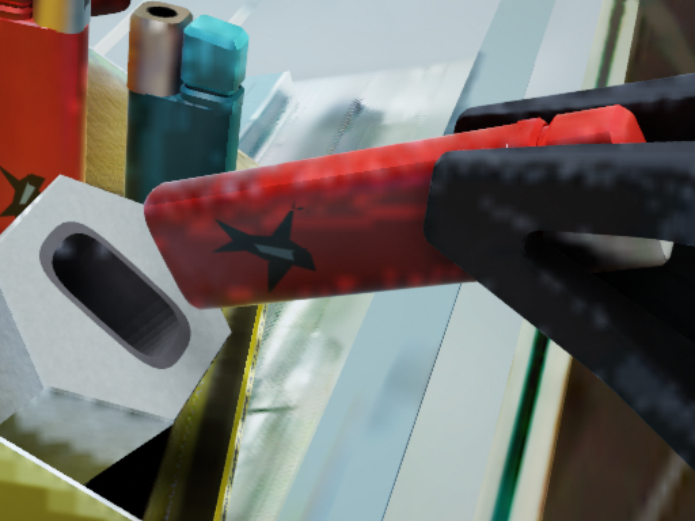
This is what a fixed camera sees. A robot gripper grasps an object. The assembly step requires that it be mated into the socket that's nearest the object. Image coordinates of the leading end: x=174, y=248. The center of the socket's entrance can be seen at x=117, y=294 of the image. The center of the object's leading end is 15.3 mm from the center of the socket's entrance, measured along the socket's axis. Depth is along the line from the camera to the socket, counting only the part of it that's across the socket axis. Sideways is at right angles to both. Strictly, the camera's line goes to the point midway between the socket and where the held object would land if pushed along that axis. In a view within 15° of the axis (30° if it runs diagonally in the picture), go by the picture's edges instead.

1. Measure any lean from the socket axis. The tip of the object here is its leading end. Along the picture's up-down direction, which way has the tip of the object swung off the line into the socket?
Upward
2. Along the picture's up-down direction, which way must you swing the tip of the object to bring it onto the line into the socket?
Downward
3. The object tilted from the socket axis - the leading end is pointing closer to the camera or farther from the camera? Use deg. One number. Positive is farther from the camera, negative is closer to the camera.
-6
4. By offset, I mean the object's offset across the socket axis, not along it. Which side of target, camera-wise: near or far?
Far.
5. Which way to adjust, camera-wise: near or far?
Near.
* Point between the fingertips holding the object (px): x=441, y=171
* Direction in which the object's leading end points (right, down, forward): [-0.85, 0.11, 0.51]
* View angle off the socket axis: 41°
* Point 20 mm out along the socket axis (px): x=178, y=242
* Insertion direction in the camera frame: [-0.59, 0.45, 0.67]
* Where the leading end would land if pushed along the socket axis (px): x=128, y=287
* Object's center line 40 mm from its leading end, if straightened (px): x=320, y=126
